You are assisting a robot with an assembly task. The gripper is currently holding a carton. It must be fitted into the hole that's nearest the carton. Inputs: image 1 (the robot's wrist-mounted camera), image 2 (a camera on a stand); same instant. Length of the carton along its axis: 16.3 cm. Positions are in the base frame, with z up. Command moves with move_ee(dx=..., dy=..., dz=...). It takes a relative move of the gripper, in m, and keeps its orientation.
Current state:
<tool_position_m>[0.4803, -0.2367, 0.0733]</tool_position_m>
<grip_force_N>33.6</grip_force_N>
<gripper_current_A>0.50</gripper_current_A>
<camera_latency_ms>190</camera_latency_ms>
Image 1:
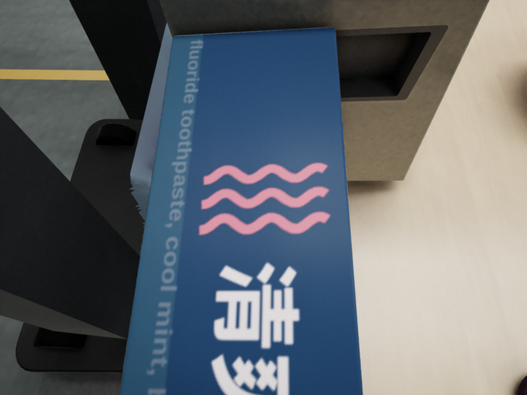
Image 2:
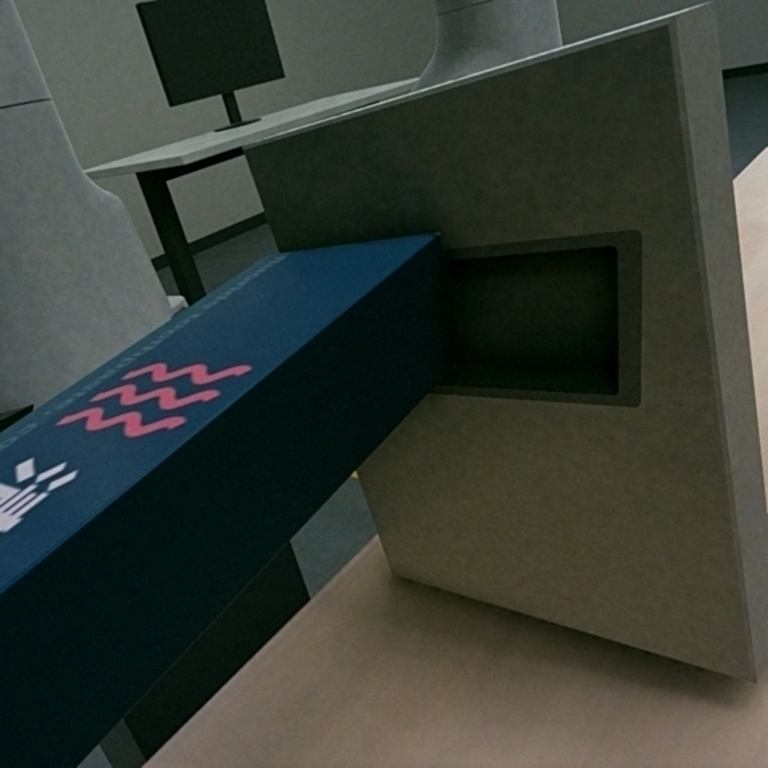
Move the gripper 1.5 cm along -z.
move_ee(dx=0.0000, dy=0.0000, dz=-0.0150)
